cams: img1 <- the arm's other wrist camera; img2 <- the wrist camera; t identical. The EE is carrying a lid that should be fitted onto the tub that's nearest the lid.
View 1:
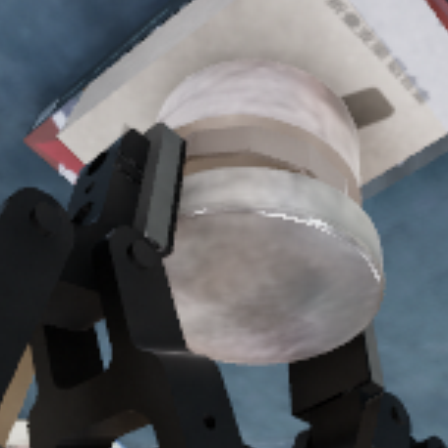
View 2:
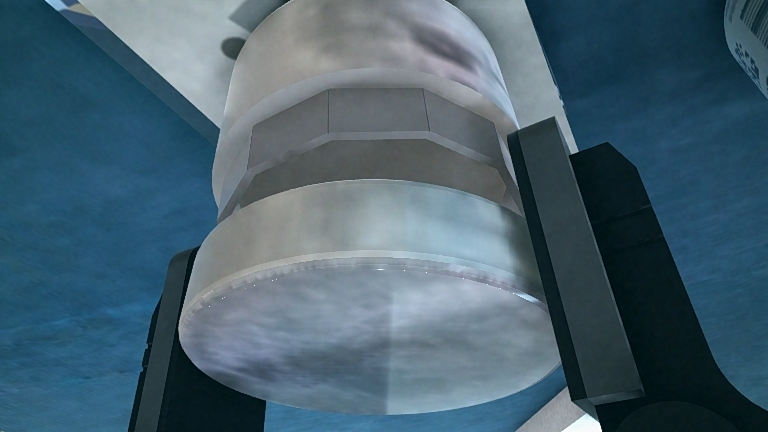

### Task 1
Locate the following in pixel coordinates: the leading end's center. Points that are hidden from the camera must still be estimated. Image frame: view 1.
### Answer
(251, 256)
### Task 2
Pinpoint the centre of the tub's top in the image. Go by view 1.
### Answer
(241, 235)
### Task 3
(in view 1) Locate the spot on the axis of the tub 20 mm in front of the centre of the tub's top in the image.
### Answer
(229, 299)
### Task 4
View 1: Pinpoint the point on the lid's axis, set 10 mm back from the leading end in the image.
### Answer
(248, 290)
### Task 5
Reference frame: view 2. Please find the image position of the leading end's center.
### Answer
(377, 289)
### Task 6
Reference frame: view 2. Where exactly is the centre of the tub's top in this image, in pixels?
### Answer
(375, 243)
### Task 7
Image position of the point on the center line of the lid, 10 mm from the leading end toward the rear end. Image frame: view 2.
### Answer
(376, 346)
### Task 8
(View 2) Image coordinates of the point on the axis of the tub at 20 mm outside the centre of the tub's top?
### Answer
(382, 353)
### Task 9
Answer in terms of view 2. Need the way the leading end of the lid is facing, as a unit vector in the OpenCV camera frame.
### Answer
[0.01, -0.81, 0.59]
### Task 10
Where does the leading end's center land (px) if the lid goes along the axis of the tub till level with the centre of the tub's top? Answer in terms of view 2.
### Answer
(375, 254)
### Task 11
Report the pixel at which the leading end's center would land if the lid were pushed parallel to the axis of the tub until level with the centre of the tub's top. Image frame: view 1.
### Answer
(254, 234)
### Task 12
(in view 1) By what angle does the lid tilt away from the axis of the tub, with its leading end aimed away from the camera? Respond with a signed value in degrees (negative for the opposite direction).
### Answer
-3
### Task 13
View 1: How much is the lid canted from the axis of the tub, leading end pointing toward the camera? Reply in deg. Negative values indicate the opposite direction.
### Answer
+3
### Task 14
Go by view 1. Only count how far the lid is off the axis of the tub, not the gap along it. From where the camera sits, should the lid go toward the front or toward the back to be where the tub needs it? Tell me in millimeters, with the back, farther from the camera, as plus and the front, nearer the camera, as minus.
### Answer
+1 mm
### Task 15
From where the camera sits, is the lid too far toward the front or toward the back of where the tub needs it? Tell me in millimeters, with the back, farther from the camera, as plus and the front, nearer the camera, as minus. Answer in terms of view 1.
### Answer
-1 mm
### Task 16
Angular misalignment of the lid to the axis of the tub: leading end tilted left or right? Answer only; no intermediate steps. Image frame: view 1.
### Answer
Left
